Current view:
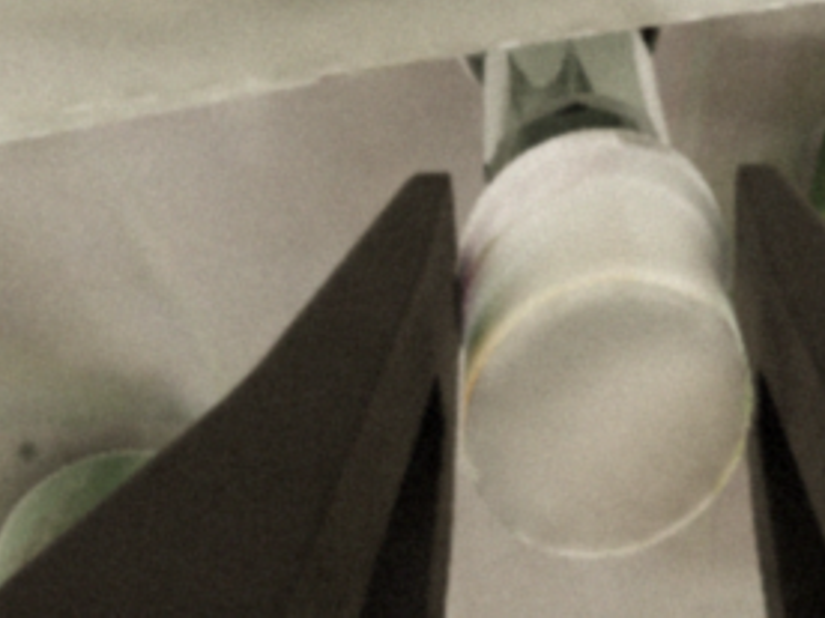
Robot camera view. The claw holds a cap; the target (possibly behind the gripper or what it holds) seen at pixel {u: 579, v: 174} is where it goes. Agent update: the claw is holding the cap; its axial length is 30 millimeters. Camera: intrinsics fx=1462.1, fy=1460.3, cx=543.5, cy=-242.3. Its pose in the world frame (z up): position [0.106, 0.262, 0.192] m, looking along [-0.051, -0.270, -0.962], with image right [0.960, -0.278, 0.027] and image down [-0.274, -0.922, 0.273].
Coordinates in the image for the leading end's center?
[588, 252]
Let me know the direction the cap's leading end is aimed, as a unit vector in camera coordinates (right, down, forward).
[-0.01, -0.01, 1.00]
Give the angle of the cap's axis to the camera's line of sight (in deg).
19
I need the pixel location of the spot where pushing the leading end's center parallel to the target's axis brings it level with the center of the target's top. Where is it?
[579, 154]
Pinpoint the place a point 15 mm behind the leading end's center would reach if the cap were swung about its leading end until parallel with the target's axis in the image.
[600, 377]
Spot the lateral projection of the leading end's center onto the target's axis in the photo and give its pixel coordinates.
[588, 274]
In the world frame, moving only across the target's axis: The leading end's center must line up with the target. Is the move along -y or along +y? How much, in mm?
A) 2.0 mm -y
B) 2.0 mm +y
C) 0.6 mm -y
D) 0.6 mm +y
A
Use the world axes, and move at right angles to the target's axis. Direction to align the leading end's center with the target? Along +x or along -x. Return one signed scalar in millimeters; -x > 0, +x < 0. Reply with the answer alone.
0.6
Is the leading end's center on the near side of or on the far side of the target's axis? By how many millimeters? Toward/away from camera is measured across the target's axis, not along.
2.0 mm to the near side
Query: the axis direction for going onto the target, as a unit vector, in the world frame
[0.00, 0.00, -1.00]
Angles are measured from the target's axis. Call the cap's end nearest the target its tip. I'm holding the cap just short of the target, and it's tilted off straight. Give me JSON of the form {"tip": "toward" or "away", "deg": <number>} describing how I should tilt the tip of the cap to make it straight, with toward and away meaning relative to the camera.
{"tip": "toward", "deg": 15}
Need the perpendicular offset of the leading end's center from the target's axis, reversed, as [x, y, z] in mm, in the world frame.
[-0.6, -2.0, 0.0]
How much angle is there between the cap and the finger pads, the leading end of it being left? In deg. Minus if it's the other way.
2
